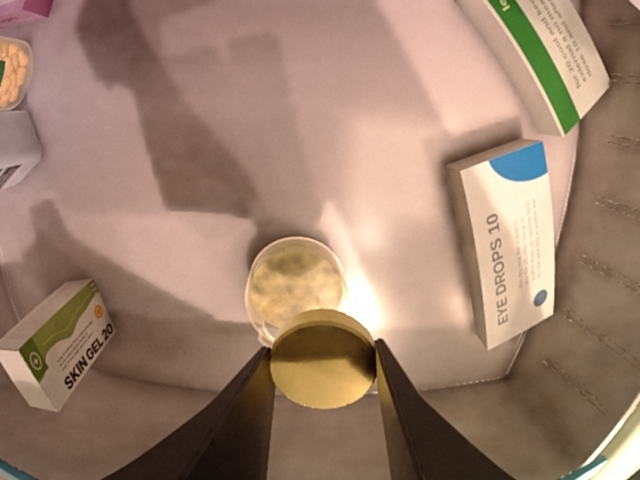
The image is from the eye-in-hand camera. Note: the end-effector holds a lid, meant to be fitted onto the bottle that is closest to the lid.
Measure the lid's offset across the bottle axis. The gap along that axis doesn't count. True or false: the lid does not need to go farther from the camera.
True
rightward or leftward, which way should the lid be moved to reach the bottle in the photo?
leftward
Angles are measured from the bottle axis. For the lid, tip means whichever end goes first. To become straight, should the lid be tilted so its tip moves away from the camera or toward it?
It should be tilted so its tip moves toward the camera.
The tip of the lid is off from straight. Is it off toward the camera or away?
away
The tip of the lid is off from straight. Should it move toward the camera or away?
toward
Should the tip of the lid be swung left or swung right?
It should be swung left.
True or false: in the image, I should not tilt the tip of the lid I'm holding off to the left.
False
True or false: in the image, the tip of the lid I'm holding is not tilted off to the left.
True
